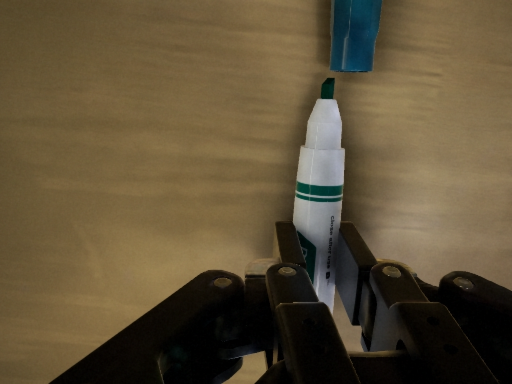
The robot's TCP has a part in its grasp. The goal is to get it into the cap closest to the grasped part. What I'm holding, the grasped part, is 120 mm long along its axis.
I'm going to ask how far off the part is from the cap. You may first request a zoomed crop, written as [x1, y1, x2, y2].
[250, 30, 380, 160]
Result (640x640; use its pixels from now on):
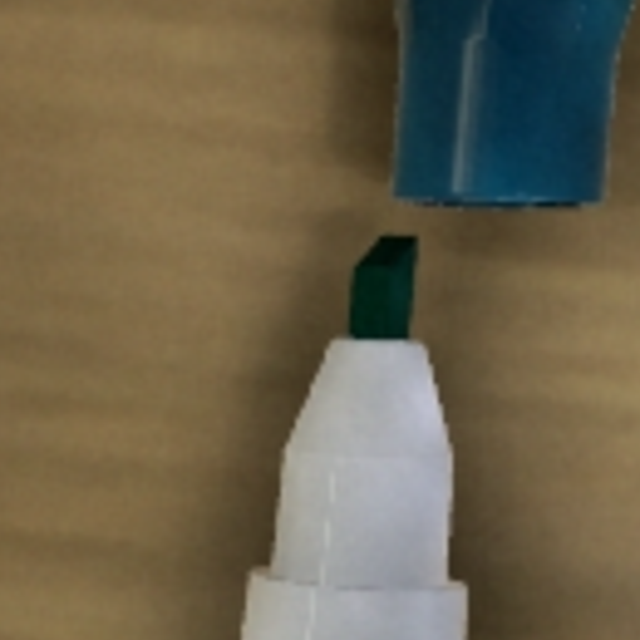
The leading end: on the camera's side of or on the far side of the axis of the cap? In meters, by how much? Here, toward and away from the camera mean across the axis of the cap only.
Unclear from this view: somewhere between 0.020 m to the camera's side and 0.008 m to the far side. A closer look or another angle would help.
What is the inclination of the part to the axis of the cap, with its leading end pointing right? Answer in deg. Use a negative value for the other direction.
1
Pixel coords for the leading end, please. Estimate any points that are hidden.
[392, 233]
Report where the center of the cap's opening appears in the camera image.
[496, 204]
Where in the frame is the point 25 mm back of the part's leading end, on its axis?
[362, 584]
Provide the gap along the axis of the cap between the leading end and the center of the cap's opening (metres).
0.002 m
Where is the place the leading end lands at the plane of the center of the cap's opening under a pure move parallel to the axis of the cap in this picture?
[394, 202]
